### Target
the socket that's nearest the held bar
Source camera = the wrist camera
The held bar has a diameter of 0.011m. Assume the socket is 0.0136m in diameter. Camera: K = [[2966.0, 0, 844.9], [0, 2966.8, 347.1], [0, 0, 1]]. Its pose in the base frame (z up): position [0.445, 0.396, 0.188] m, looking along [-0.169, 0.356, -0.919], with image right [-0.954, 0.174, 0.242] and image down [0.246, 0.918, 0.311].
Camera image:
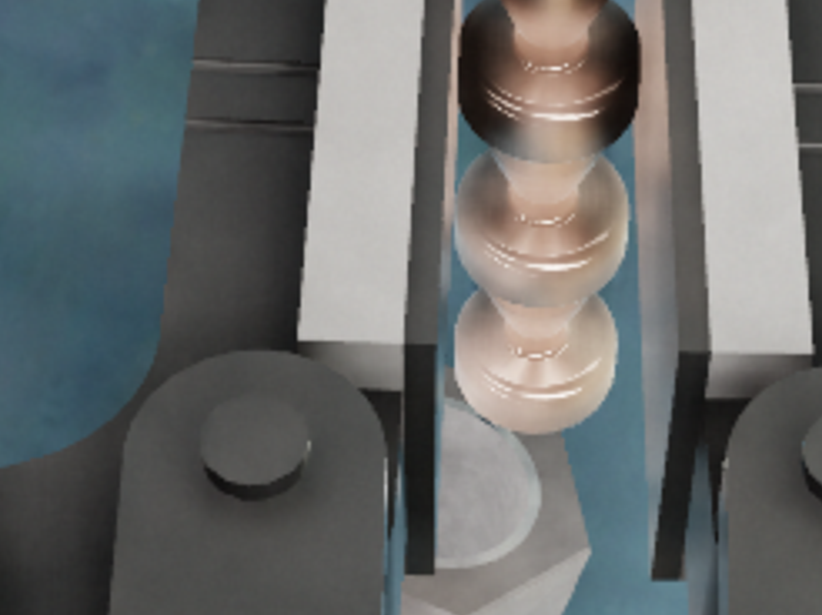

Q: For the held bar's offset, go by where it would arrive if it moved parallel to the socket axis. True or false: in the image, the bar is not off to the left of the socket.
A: True
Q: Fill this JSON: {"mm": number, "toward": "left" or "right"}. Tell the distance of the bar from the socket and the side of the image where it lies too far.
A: {"mm": 4, "toward": "right"}
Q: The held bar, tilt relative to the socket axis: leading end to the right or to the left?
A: right
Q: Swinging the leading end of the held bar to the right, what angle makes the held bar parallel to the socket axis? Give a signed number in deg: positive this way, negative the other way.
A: -9.9
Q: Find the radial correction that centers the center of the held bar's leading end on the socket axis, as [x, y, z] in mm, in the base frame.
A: [5.0, -0.5, 2.6]
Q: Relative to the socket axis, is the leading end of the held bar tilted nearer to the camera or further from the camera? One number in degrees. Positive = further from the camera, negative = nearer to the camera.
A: 13.1
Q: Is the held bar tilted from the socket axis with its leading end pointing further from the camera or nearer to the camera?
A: further
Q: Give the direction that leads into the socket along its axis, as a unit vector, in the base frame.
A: [0.35, 0.77, -0.53]
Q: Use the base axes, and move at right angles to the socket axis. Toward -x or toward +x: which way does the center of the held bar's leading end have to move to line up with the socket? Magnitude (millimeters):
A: +x, 5 mm
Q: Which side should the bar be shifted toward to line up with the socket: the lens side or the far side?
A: the lens side
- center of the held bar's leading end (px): (534,368)
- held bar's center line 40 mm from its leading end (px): (551,11)
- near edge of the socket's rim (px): (405,550)
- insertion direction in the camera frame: [-0.33, 0.63, 0.70]
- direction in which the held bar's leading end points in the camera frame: [-0.11, 0.52, 0.85]
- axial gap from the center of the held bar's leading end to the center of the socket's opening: 10 mm
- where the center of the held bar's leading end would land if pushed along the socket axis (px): (499,453)
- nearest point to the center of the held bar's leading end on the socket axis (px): (467,392)
